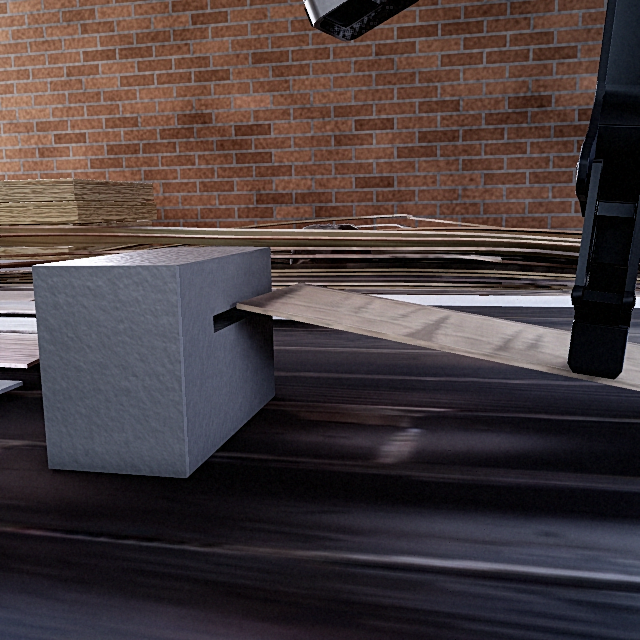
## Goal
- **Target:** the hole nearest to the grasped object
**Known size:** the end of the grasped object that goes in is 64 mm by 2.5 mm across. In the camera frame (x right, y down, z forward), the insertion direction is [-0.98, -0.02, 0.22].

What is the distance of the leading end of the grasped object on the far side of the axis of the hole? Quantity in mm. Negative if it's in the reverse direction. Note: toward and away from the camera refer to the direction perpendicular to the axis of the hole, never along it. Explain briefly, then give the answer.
Leading end at (271, 294), hole at (240, 312)
Gap along the axis ≈ 10.9 mm
Pushed straight in, it lands at (249, 294)
Its miss has a component of 8.6 px away from the camera
Scale that way ≈ 0.68 px/mm
Offset = 8.6 / 0.68 = 12.6 mm
=> 12.6
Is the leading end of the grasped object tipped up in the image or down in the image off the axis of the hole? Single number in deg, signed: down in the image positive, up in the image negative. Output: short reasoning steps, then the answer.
Leading end at (271, 294)
50 mm back along its center line: (368, 312)
If it were straight, that would be at (374, 295)
The difference has a component of 17.6 px down in the image
At about 2.19 px/mm, that's 17.6 / 2.19 = 8.0 mm
Its back end leans asin(8.0 / 50) = 9° that way, so its leading end points up in the image
=> -9
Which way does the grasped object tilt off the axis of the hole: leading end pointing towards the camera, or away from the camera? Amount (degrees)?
away, 10°
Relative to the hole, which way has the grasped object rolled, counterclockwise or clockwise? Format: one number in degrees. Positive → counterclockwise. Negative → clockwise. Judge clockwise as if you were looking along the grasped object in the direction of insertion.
3
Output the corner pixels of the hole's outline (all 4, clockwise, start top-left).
(213, 316), (262, 295), (262, 309), (213, 333)
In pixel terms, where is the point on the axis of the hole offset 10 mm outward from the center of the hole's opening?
(261, 312)
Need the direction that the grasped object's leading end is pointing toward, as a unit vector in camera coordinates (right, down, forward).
[-0.91, -0.18, 0.38]
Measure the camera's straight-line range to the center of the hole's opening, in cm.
32.5 cm
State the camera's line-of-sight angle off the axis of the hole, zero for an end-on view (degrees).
71°
